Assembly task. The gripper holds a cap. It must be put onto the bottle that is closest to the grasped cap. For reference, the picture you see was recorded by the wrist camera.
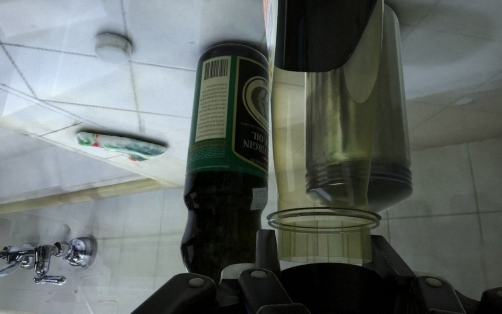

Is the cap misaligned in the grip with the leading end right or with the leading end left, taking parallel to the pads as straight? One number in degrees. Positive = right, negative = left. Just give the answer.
0

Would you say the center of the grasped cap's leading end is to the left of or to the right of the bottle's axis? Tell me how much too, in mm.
0.3 mm right

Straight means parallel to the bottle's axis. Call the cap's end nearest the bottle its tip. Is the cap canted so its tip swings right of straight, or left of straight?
Left

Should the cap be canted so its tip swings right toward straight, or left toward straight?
Right

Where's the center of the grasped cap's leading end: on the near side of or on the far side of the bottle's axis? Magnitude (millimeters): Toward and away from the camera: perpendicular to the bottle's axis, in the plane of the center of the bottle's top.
Hard to tell from this view: probably between 10.0 mm to the near side and 8.0 mm to the far side. A closer look or another angle would help.

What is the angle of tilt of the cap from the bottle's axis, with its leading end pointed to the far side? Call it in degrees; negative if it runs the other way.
17
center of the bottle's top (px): [323, 260]
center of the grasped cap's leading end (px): [324, 282]
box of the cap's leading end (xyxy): [269, 262, 382, 299]
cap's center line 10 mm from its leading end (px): [326, 310]
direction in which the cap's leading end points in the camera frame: [0.03, -0.81, 0.59]
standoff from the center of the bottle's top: 7.9 mm
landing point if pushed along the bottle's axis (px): [324, 260]
